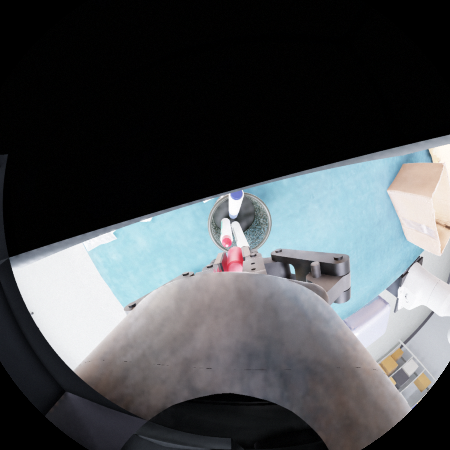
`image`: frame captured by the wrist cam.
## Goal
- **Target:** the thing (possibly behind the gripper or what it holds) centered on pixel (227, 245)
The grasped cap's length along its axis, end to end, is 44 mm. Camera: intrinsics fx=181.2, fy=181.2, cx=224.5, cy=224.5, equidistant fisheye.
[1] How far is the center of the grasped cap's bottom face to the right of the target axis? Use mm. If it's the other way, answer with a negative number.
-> 7.5
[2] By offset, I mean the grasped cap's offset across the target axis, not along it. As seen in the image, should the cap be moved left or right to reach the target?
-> Left
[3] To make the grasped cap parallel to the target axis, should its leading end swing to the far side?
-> No
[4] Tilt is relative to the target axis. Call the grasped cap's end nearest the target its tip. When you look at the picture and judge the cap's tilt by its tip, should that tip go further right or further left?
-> The tip should go further left.
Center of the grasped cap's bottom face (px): (235, 254)
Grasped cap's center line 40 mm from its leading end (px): (235, 267)
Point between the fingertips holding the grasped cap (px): (236, 261)
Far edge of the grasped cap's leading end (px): (237, 262)
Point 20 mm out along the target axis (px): (228, 252)
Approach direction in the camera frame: [-0.05, -0.23, 0.97]
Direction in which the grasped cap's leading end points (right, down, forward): [0.06, -0.12, 0.99]
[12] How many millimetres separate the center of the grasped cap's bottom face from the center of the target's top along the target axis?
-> Hard to tell at this size: probably 22 to 45 mm. A closer look would settle it.
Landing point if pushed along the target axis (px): (233, 245)
